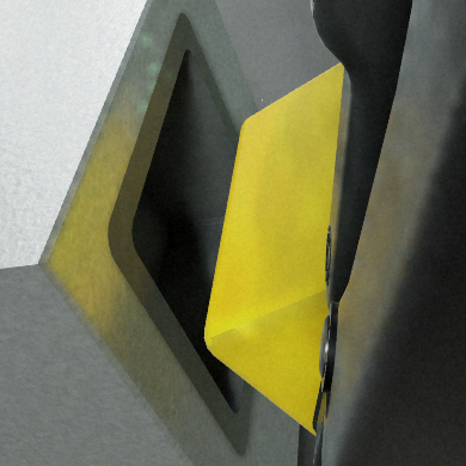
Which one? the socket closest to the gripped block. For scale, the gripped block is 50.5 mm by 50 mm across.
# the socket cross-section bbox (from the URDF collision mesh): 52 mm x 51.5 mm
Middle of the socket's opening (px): (212, 225)
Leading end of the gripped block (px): (313, 302)
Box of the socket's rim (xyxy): [127, 42, 263, 421]
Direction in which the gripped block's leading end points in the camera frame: [-0.73, 0.46, 0.51]
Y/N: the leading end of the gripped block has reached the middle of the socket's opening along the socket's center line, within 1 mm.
No
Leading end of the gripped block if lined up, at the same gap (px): (311, 212)
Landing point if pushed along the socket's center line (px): (206, 312)
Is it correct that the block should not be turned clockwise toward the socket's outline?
Yes
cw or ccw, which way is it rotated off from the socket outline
cw
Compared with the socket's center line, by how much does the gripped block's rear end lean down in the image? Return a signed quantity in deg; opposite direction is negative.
-16
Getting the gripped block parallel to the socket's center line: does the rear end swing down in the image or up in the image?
Down
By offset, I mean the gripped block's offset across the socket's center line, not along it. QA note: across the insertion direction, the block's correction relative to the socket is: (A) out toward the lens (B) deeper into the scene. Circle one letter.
B
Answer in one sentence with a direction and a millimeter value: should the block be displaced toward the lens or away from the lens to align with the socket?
It should be displaced 7.7 mm away from the lens.
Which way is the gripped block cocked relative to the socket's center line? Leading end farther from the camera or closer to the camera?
Farther
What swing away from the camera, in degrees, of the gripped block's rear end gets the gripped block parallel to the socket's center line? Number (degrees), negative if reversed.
16
